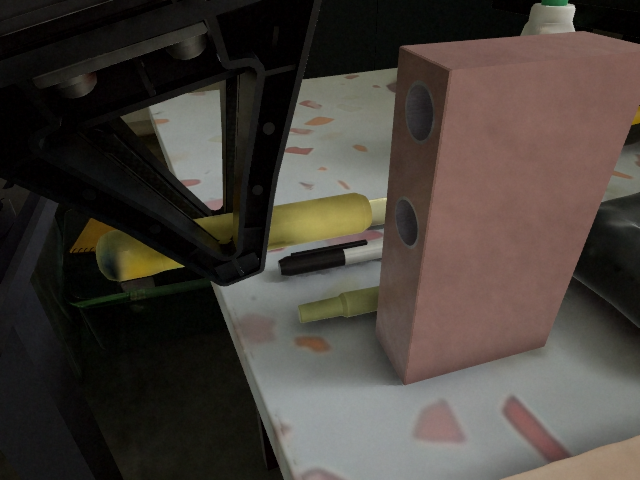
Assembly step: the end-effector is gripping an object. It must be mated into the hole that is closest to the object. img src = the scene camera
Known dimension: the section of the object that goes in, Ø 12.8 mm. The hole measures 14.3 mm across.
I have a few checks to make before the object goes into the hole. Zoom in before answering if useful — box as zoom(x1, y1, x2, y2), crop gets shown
zoom(220, 110, 420, 310)
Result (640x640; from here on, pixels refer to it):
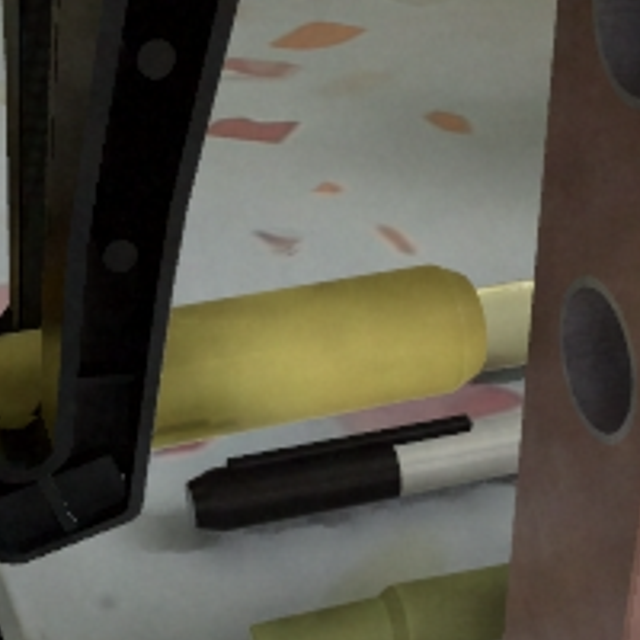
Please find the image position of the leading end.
(467, 323)
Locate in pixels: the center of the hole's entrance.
(596, 360)
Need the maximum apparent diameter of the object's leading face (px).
115 px
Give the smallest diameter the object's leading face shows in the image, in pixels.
42 px
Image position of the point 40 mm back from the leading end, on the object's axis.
(63, 396)
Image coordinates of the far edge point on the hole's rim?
(565, 364)
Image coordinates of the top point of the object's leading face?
(456, 266)
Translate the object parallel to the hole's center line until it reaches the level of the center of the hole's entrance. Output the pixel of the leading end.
(558, 307)
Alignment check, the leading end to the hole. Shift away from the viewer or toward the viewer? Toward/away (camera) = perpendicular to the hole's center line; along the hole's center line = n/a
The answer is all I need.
Toward
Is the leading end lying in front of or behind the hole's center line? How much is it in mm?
Behind, 7 mm
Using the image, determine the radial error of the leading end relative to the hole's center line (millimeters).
9 mm
